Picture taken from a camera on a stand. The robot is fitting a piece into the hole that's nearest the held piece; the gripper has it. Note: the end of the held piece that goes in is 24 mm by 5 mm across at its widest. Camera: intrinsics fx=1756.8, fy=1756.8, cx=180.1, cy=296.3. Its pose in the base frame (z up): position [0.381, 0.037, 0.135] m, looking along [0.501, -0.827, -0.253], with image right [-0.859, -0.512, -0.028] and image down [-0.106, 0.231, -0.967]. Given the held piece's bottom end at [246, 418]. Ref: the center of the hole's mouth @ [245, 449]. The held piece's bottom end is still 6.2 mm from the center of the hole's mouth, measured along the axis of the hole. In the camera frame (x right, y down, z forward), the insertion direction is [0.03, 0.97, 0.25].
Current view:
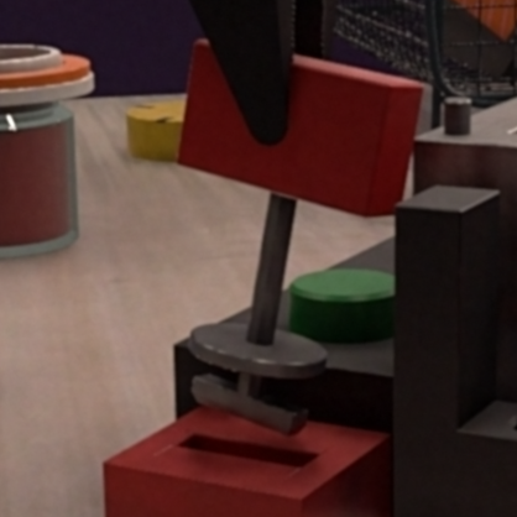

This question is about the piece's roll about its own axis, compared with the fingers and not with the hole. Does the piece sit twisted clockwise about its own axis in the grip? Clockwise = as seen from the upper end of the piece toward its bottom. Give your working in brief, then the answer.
Across its bottom, its midline runs from [198, 400] to [296, 437]
Square in the fingers, that would run from [193, 401] to [300, 436]
So it's rolled about 7° clockwise
So: Yes
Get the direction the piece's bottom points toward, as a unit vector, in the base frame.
[0.14, 0.11, -0.98]
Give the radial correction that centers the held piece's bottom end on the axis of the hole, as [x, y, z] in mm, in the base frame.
[0.2, 0.0, 0.0]
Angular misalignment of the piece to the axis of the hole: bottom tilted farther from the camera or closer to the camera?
Closer
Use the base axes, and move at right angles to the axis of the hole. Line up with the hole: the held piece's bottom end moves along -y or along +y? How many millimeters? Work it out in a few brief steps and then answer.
Move right ≈ -0.2 mm, along [-0.87, -0.49, 0.00]
Move farther from the camera ≈ 0.1 mm, along [0.49, -0.87, 0.00]
y: -0.2 × -0.49 + 0.1 × -0.87 = 0.0 mm
So: 0.0 mm
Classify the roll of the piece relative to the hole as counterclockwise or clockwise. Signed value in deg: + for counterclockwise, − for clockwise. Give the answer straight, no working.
-8
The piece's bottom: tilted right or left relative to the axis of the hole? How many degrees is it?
Left, 10°
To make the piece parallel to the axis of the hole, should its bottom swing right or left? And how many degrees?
Right, 10°
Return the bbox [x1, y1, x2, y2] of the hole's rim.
[174, 433, 318, 466]
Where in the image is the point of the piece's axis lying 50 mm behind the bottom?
[290, 158]
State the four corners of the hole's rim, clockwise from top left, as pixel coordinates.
[174, 445], [194, 433], [318, 453], [300, 466]
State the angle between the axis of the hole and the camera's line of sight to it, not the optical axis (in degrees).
70°
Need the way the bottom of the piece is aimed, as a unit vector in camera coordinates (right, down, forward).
[-0.15, 0.96, 0.23]
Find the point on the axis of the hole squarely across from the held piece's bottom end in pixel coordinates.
[245, 418]
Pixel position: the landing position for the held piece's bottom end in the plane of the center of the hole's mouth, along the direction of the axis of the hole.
[246, 449]
